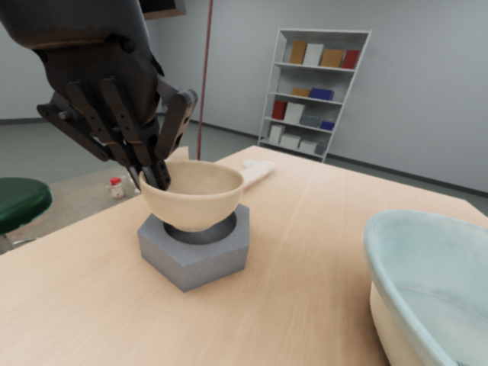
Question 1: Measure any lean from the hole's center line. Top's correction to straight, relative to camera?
6° toward the camera.
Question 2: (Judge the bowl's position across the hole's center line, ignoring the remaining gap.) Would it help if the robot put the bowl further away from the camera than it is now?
Yes
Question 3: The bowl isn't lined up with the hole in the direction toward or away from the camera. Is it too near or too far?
Too near
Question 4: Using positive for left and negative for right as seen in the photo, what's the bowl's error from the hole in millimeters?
+9 mm
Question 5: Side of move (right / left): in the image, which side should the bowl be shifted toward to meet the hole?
Right
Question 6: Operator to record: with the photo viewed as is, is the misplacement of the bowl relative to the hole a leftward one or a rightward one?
Leftward
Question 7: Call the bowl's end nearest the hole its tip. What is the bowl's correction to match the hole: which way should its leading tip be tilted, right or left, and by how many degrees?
Right, 2 degrees
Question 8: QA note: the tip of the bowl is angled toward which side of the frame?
Left
